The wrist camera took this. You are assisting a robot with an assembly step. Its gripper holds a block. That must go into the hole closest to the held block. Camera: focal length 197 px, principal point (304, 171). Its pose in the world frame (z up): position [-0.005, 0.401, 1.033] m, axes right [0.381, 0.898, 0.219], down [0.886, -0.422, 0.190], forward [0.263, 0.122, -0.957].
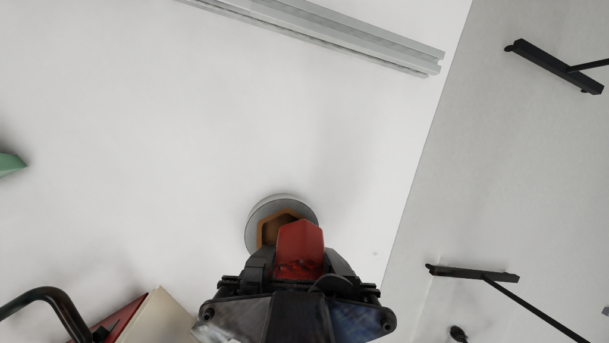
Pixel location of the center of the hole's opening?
(283, 234)

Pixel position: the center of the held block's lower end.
(300, 236)

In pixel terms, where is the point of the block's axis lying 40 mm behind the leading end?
(299, 275)

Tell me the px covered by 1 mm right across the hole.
1.1

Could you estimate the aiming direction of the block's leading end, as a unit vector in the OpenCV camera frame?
[0.01, -0.43, 0.90]

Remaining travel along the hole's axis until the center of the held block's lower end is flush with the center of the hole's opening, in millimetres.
10 mm

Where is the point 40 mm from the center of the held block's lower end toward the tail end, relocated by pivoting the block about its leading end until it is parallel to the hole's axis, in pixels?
(311, 263)

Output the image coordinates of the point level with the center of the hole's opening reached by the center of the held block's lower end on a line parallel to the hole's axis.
(298, 231)

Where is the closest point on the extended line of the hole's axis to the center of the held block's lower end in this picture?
(284, 239)

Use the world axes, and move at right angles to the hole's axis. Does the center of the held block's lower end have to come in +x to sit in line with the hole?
no

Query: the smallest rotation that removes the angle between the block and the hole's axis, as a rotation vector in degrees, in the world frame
[-18, -8, 0]

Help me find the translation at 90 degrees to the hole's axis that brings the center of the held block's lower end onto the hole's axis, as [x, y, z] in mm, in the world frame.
[-4.3, -14.5, 0.0]

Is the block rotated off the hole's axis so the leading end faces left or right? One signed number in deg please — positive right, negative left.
16.2

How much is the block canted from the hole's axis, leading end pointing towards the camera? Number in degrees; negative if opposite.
10.6

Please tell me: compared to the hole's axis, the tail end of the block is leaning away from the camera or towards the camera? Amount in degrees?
away, 10.6°
